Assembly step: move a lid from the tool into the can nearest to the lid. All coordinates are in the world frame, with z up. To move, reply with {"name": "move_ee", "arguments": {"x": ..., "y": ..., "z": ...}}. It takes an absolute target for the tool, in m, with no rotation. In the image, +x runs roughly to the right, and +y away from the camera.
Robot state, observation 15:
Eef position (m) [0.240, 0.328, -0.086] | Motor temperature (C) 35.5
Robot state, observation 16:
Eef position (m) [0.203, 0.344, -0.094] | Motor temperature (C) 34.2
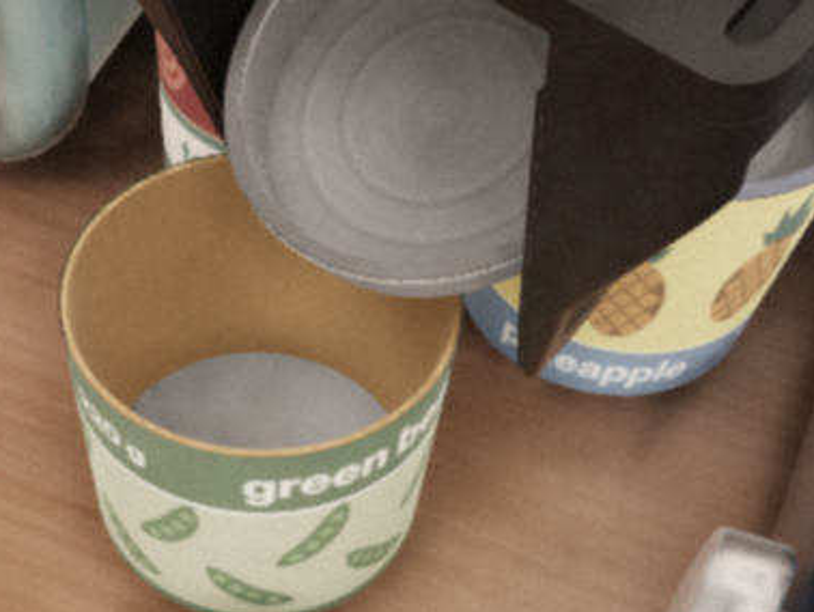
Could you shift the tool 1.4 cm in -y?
{"name": "move_ee", "arguments": {"x": 0.203, "y": 0.330, "z": -0.094}}
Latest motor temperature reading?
34.2 C
